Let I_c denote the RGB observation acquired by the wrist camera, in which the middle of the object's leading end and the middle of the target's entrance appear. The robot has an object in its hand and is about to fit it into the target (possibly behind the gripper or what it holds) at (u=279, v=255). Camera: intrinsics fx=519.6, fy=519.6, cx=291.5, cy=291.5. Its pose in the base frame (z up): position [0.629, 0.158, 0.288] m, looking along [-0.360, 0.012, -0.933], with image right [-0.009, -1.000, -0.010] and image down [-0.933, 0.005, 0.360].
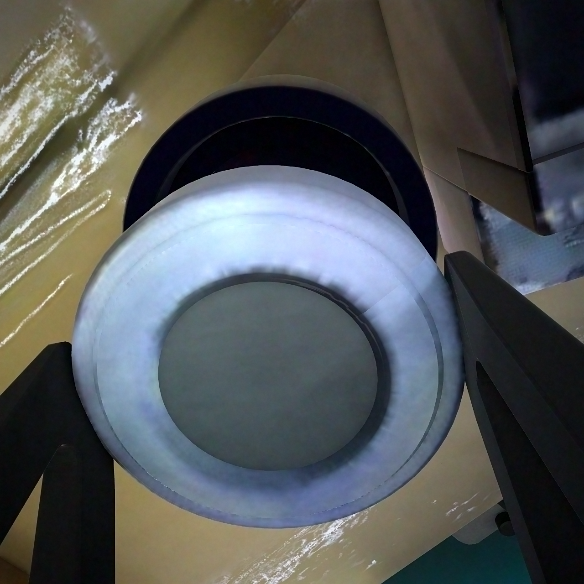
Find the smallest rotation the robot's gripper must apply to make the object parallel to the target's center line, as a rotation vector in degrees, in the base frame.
[1, 1, 0]
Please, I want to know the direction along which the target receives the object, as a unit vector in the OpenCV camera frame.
[0.01, -0.36, 0.93]
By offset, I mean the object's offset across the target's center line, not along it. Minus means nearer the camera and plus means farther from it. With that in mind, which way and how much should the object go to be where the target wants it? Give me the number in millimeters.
-4 mm
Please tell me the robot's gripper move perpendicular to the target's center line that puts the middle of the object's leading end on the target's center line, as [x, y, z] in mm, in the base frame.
[4.5, -0.1, 0.0]
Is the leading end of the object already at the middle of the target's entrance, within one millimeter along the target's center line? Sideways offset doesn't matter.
No
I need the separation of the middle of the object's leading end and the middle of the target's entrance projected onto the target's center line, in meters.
0.035 m
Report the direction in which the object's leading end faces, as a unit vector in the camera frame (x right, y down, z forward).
[0.02, -0.38, 0.92]
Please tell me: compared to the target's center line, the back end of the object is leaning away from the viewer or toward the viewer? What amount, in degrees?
Away, 1 degree
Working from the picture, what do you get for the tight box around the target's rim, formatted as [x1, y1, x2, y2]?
[149, 117, 412, 370]
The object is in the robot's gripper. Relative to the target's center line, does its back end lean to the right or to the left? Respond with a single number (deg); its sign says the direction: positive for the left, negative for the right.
+1
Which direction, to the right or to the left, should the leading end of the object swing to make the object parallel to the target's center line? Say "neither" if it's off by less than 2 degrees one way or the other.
neither
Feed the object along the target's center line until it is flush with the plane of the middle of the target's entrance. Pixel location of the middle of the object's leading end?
[279, 273]
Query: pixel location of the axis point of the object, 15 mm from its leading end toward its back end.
[267, 386]
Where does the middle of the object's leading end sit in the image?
[272, 339]
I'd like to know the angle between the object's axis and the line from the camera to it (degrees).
28 degrees
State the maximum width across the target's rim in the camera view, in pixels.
264 px
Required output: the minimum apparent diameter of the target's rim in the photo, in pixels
252 px
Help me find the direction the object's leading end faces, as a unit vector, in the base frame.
[0.02, -0.01, -1.00]
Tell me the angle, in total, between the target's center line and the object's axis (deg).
1 degree
